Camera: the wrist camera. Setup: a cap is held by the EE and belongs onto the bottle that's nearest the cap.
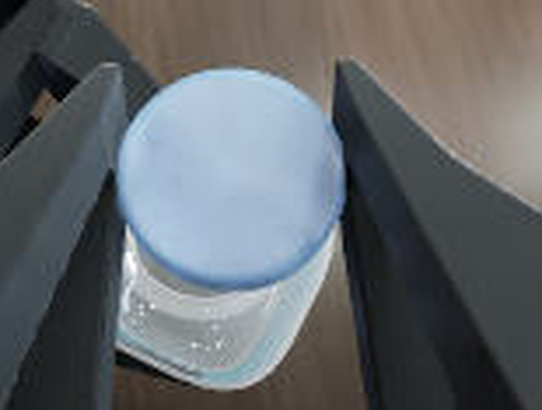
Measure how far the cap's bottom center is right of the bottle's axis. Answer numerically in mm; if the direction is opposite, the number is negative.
3.8
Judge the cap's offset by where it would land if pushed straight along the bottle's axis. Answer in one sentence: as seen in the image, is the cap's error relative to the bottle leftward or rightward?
Its error is rightward.
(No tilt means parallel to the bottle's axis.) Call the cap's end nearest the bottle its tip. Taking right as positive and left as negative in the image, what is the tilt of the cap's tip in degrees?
4°
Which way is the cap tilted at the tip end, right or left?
Right
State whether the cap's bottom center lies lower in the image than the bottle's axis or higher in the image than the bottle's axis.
Higher
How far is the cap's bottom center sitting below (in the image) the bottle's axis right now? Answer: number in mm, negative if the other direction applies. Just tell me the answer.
-2.6
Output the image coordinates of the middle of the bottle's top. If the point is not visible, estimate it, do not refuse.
(204, 226)
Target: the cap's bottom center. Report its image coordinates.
(232, 192)
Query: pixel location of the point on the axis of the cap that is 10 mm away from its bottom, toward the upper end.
(231, 180)
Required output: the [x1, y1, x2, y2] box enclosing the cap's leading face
[129, 96, 336, 292]
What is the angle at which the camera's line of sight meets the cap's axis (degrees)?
9
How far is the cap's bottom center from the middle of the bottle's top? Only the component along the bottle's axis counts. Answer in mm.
Unclear when looking along the axis: roughly 9 to 25 mm. A look from the side would settle it.
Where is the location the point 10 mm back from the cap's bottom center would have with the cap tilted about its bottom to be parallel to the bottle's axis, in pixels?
(236, 179)
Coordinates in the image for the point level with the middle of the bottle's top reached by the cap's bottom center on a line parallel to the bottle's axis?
(226, 212)
